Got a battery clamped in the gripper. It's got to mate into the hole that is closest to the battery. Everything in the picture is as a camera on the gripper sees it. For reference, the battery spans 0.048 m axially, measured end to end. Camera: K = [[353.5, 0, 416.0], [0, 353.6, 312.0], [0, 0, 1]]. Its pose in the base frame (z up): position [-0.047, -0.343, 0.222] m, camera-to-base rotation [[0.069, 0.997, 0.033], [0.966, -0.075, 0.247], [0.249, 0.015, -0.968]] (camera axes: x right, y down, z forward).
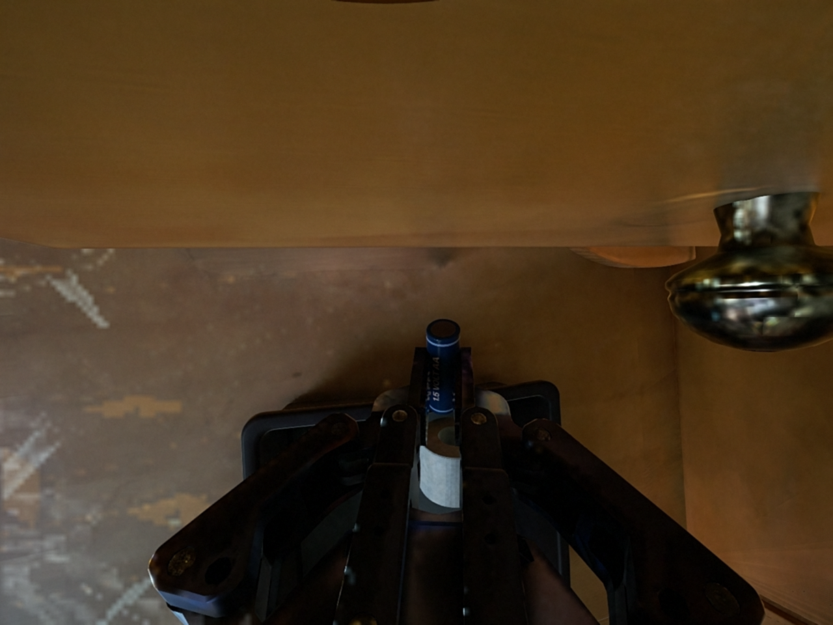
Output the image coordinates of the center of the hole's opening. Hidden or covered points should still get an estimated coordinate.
(453, 435)
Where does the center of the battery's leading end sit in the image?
(442, 404)
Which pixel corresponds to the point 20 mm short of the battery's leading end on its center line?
(442, 375)
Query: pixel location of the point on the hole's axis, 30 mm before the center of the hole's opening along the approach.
(454, 381)
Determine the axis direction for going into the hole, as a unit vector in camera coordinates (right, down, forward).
[0.01, 0.96, 0.27]
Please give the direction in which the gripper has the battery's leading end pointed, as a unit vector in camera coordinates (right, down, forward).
[0.05, 0.81, 0.58]
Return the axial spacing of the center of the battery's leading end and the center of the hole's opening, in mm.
17.2 mm
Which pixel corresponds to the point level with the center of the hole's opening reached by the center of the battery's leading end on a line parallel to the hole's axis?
(442, 435)
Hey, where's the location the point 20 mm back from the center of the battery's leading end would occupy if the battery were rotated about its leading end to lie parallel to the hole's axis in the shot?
(443, 367)
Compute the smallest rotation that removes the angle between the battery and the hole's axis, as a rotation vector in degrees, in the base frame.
[-2, -18, -7]
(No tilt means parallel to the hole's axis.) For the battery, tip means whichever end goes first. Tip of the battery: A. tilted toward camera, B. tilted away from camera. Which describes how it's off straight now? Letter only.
B
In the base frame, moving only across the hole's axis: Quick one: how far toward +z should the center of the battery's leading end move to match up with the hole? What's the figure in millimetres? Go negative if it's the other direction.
1.9
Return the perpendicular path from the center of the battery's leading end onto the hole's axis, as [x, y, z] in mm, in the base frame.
[0.5, 5.3, 1.9]
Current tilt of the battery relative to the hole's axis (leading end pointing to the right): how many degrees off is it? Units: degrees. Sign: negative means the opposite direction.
1
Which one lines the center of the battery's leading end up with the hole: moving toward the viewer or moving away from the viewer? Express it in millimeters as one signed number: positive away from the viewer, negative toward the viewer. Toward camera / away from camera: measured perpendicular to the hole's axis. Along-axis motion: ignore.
0.0
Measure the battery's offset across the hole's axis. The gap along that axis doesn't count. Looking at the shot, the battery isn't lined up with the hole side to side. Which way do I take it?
Right
